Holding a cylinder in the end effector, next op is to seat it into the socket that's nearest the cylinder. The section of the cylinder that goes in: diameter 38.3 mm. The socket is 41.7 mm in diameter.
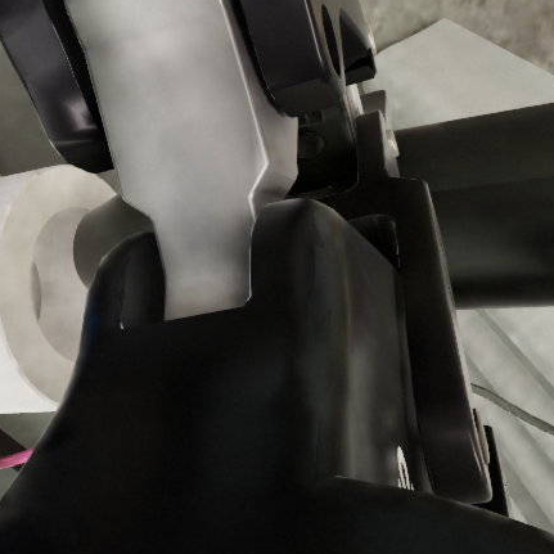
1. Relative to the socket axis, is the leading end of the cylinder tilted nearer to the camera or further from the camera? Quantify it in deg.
further, 6°
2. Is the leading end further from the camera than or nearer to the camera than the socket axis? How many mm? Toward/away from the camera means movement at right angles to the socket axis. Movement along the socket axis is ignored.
further, 7 mm
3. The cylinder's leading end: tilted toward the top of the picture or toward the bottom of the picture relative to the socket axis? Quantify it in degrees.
up, 2°
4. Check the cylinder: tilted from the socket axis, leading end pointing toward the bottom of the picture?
no
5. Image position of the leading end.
[101, 252]
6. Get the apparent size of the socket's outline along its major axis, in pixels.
157 px
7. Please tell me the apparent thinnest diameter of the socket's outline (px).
98 px
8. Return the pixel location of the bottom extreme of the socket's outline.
[93, 362]
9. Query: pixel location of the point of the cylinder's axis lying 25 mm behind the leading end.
[174, 244]
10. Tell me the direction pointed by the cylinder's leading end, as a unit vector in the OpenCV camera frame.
[-0.86, 0.13, 0.50]
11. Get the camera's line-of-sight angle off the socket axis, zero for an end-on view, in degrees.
52°
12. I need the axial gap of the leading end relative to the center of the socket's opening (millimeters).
2 mm
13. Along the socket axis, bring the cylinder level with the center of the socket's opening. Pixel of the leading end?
[97, 252]
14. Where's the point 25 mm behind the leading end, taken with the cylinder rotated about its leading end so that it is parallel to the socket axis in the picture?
[179, 240]
